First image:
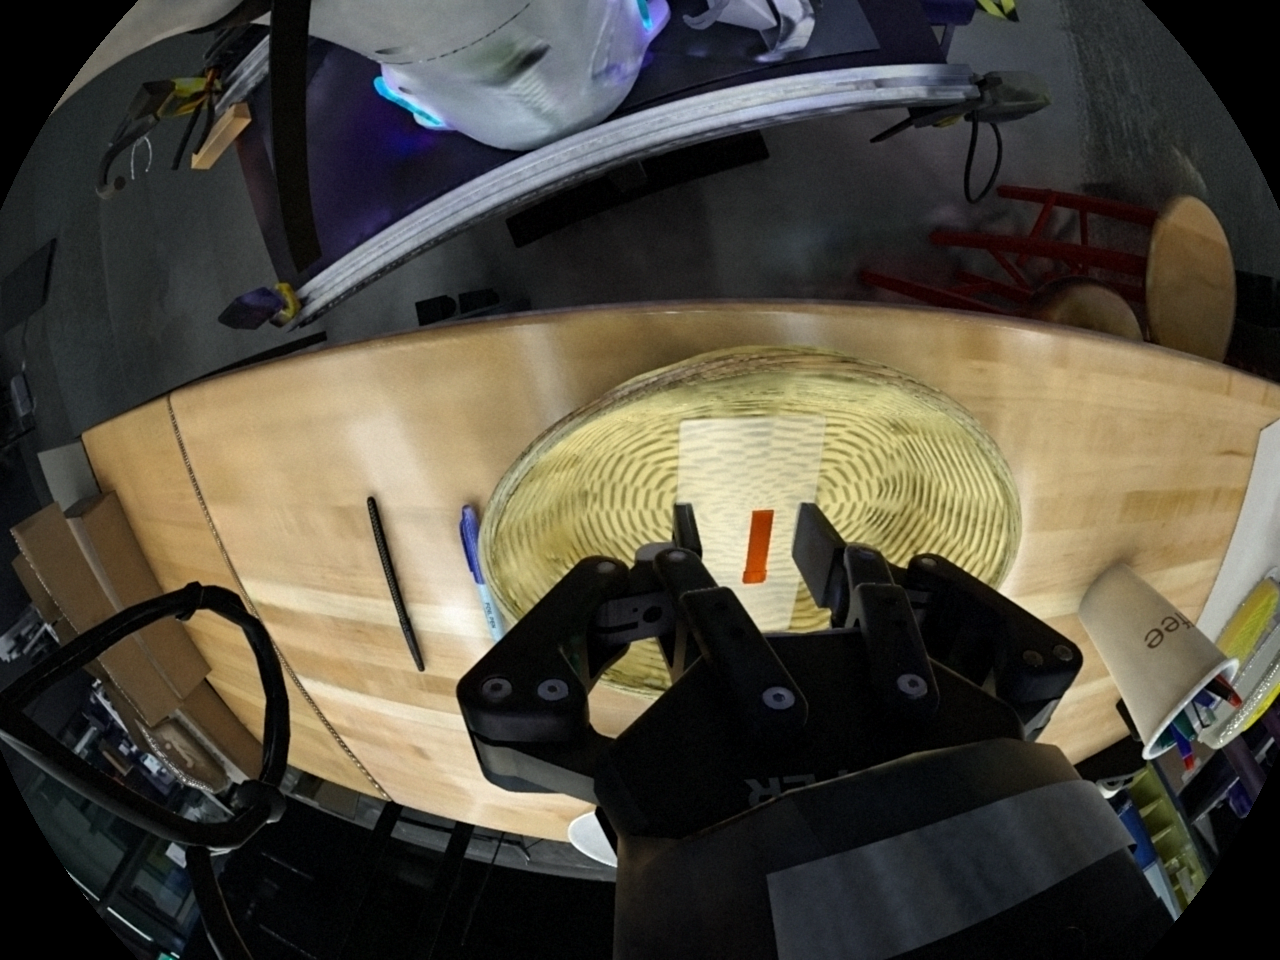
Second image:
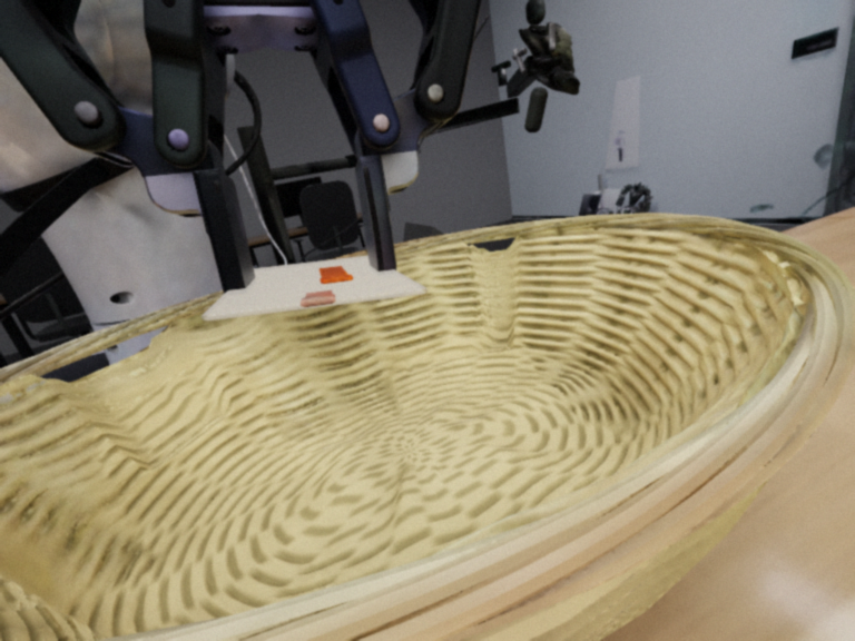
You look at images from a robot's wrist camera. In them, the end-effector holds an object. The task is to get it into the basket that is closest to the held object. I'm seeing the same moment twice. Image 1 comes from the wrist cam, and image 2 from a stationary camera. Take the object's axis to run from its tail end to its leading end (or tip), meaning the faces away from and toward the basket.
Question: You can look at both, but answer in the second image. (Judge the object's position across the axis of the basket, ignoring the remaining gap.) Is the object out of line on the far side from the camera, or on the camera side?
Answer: On the far side from the camera, 24 mm.
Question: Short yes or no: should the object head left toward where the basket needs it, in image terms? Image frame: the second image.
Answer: No
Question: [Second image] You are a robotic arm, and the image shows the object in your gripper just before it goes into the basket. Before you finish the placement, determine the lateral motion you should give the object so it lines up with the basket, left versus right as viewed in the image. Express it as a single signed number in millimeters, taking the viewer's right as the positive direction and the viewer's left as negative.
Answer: +15 mm
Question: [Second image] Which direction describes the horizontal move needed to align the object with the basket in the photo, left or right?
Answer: Right
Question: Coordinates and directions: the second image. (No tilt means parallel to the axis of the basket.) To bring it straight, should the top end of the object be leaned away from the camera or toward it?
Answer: Lean it 3 degrees toward the camera.
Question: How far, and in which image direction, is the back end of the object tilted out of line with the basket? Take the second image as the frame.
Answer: 7° to the right
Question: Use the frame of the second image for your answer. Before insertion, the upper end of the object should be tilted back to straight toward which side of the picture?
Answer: Left
